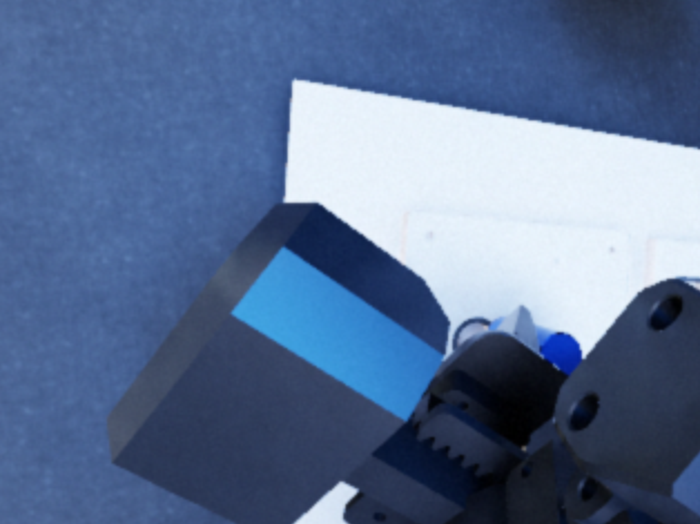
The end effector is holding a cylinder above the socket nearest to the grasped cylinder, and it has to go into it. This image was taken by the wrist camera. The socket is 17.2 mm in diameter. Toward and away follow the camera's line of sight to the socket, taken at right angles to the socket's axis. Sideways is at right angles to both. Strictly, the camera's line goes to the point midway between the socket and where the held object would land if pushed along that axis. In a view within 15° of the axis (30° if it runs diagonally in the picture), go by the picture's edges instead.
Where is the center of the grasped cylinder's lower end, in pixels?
(504, 336)
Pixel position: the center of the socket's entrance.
(476, 342)
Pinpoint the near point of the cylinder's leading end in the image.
(486, 329)
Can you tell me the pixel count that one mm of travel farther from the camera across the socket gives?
2.2
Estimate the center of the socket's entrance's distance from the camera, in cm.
24.8 cm
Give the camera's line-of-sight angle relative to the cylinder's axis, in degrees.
23
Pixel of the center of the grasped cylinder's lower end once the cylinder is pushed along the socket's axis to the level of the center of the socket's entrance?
(487, 330)
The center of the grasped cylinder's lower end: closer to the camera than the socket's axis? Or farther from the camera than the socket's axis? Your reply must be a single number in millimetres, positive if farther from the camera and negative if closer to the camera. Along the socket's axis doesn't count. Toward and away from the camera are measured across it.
+3.1
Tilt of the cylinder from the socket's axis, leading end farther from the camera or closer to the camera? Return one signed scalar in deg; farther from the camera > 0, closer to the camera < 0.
0
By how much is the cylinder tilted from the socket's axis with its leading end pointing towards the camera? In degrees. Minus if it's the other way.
0
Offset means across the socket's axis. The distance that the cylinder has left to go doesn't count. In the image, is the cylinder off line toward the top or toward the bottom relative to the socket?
Toward the top
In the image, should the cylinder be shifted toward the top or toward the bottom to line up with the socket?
Toward the bottom
